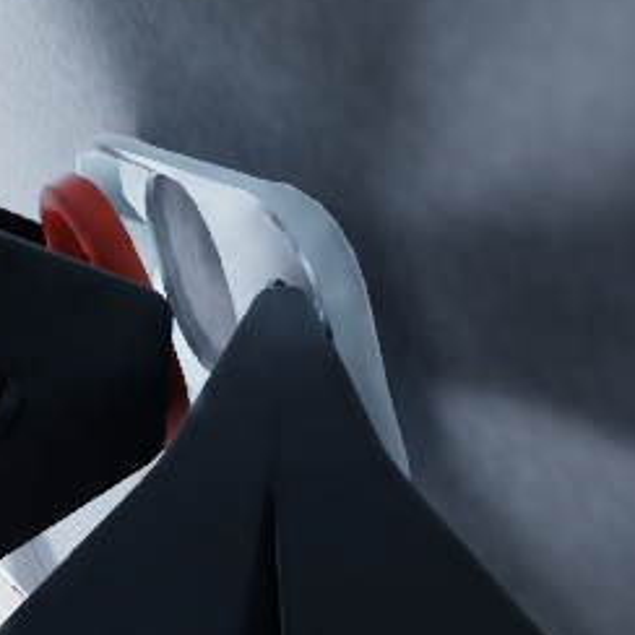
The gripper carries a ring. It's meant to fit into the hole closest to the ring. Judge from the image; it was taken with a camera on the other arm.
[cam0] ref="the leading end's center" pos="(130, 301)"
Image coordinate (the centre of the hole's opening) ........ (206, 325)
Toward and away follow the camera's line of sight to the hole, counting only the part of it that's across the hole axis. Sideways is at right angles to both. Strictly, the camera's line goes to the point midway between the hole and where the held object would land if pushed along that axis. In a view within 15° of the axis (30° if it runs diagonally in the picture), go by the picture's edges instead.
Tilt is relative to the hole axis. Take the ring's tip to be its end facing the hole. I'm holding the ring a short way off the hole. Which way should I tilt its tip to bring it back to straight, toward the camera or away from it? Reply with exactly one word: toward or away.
away
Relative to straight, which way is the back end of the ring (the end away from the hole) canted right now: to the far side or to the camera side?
Far side
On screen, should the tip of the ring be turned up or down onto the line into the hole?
down
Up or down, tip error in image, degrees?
Up 2°
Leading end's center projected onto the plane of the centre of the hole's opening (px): (184, 275)
